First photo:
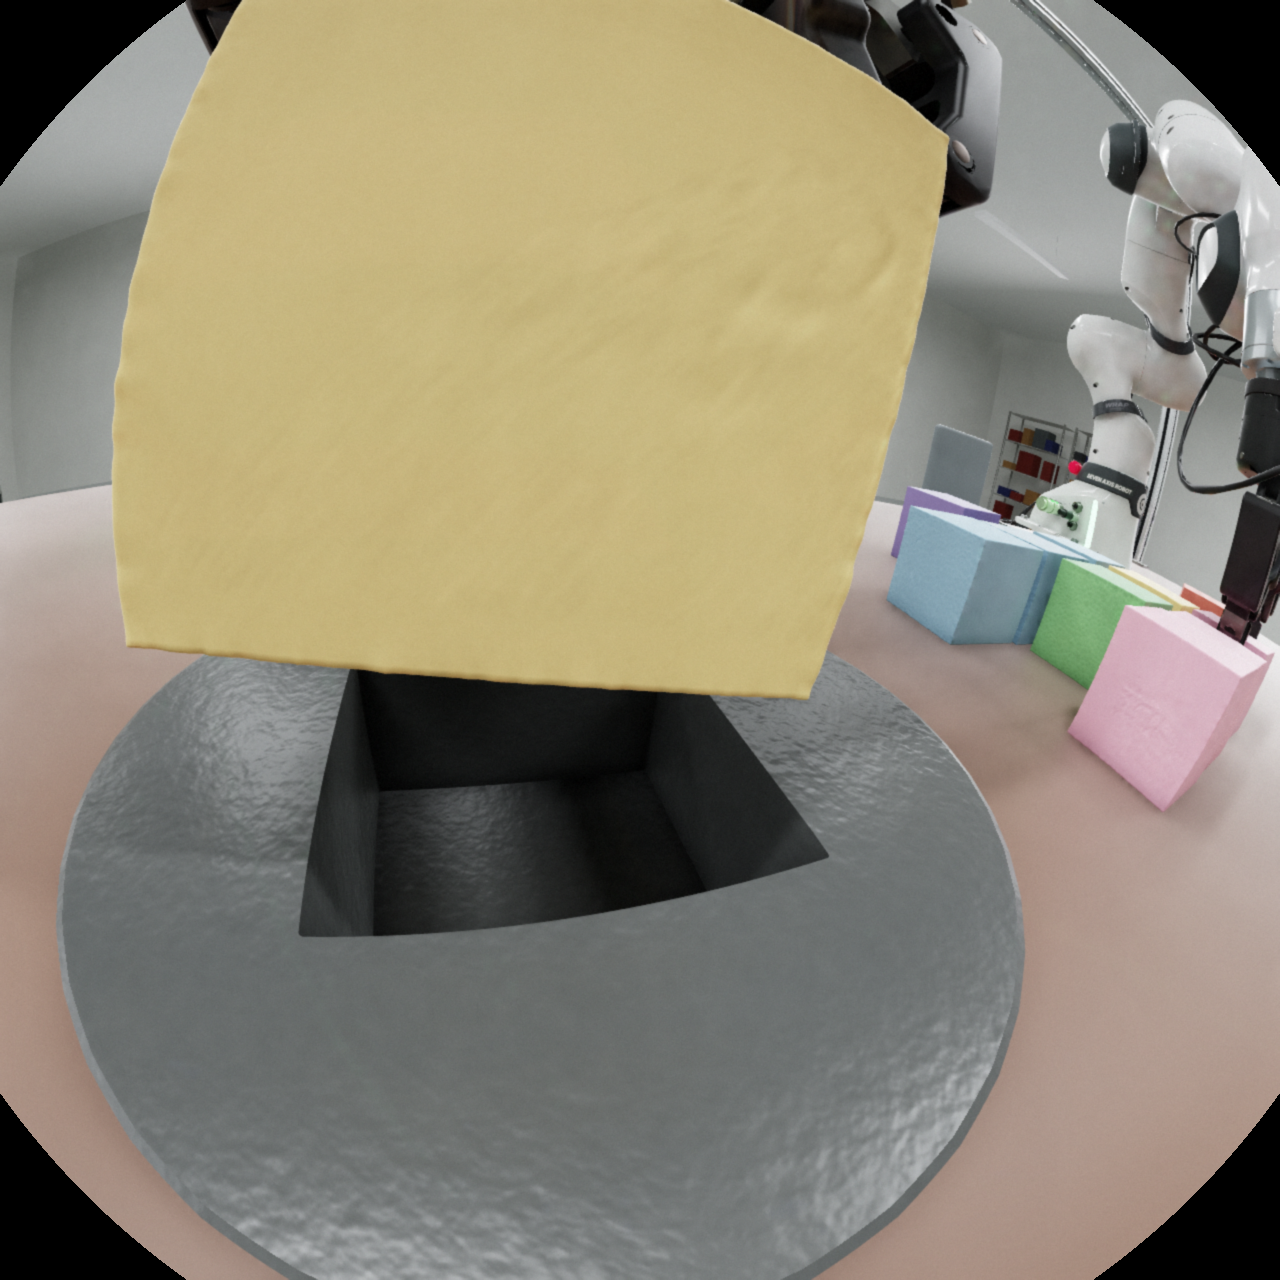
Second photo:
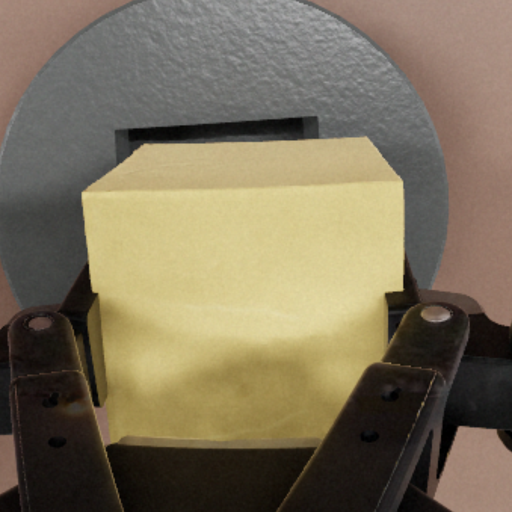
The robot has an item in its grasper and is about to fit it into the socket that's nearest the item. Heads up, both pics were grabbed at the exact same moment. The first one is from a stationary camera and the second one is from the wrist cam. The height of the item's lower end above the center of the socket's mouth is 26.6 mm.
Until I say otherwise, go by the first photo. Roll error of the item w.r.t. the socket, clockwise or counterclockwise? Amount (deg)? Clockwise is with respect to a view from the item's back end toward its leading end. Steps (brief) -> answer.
Across its leading end, its midline runs from (243, 547) to (695, 596)
Matched to the socket, that would run from (241, 548) to (693, 595)
So it's rolled about 1° clockwise
Answer: clockwise, 1°
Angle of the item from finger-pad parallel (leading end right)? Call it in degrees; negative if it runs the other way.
0
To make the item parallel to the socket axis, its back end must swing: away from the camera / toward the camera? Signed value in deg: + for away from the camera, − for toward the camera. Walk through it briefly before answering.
If it were straight, the item would be seen about 70° from end-on
It's seen about 73° from end-on
Its back end leans 73 - 70 = 3° away from the camera, so its leading end points toward the camera
Answer: -3
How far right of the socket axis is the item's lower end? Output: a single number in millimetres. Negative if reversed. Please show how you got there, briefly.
Leading end at (474, 569), socket at (541, 742)
Gap along the axis ≈ 26.6 mm
Pushed straight in, it lands at (478, 738)
Its miss has a component of 63.0 px left
Scale that way ≈ 6.63 px/mm
Offset = 63.0 / 6.63 = 9.5 mm
Answer: -9.5
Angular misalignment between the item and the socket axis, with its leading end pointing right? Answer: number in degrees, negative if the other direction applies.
-7
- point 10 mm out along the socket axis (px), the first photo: (543, 685)
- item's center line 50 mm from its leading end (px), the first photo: (559, 185)
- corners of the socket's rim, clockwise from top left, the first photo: (355, 651), (667, 640), (834, 858), (297, 936)
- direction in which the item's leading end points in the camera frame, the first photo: [-0.22, 0.91, 0.36]
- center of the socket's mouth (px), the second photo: (222, 220)
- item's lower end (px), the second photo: (258, 245)
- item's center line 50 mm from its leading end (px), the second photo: (248, 317)
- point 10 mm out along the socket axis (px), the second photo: (223, 227)
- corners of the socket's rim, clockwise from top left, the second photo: (113, 128), (318, 115), (328, 303), (131, 317)
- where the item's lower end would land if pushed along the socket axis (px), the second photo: (252, 224)
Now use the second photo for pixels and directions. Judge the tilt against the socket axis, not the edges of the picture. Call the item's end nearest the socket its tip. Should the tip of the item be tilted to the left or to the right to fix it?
The tip should be tilted to the left.
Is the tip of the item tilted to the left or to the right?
The tip is tilted to the right.
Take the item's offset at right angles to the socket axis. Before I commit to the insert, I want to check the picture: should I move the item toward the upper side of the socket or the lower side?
Move it toward the upper side in the picture.
